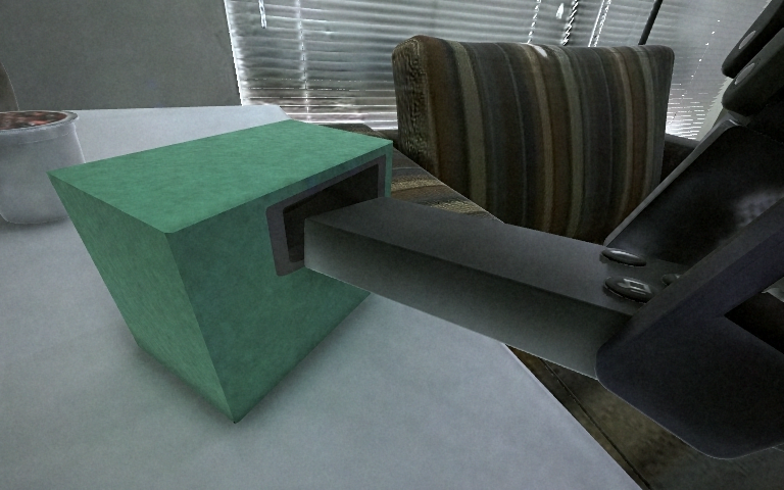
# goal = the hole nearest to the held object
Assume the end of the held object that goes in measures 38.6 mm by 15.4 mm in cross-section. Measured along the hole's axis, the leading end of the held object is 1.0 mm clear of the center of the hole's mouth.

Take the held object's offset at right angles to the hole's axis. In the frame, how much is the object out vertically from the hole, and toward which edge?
4.3 mm, toward the bottom edge
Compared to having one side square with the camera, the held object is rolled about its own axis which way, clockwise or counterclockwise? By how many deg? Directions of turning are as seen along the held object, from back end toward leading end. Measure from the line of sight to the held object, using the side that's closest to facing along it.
counterclockwise, 23 degrees
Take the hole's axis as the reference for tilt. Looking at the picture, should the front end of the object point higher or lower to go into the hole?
higher
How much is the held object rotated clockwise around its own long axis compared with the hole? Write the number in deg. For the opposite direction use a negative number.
11
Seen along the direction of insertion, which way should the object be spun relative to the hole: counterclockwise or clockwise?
It should be spun counterclockwise.
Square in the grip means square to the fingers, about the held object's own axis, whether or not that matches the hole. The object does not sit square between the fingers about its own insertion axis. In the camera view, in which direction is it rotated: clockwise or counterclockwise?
Clockwise
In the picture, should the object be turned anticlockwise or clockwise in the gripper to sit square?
anticlockwise
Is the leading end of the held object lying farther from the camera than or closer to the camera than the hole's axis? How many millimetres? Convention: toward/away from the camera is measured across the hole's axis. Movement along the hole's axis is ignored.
farther, 5.7 mm
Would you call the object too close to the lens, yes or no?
No
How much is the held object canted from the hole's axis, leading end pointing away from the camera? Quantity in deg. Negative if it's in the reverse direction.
1
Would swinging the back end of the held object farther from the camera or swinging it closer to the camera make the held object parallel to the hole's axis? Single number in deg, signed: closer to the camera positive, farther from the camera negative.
-1
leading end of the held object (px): [347, 229]
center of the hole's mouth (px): [339, 210]
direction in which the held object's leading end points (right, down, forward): [-0.86, -0.26, 0.43]
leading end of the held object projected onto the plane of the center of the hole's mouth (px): [344, 228]
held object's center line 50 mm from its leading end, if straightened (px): [513, 289]
